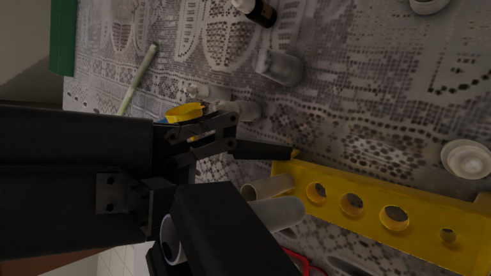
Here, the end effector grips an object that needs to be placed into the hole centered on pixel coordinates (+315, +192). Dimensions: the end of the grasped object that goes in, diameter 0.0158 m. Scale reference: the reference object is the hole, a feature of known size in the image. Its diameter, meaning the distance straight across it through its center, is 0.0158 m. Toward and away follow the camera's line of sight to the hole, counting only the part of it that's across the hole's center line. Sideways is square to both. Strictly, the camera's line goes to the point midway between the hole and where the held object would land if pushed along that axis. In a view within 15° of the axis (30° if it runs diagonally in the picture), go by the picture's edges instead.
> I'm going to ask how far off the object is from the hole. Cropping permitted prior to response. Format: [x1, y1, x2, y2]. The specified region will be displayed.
[250, 110, 410, 270]
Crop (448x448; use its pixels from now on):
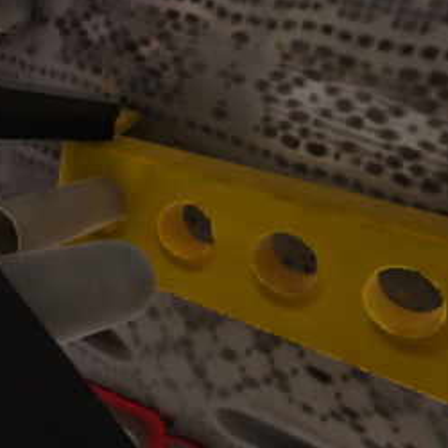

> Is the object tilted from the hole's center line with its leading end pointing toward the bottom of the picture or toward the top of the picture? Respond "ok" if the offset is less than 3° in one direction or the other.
Down

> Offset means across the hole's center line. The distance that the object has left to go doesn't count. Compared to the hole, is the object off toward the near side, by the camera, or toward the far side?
Toward the near side, 14.7 mm.

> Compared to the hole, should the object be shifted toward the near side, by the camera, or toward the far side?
Toward the far side, 14.7 mm.

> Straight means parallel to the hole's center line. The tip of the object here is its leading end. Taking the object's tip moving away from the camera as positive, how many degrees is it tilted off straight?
-4°

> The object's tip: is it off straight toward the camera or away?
Toward, by 4°.
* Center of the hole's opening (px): (185, 230)
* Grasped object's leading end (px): (132, 276)
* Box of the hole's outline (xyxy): [159, 202, 212, 257]
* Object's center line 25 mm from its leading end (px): (49, 295)
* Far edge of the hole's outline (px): (163, 242)
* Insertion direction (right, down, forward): [0.64, -0.03, 0.77]
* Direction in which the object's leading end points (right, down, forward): [0.74, 0.07, 0.67]
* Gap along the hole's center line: 60.6 mm
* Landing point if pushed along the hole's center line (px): (233, 218)
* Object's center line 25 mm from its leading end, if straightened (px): (65, 314)
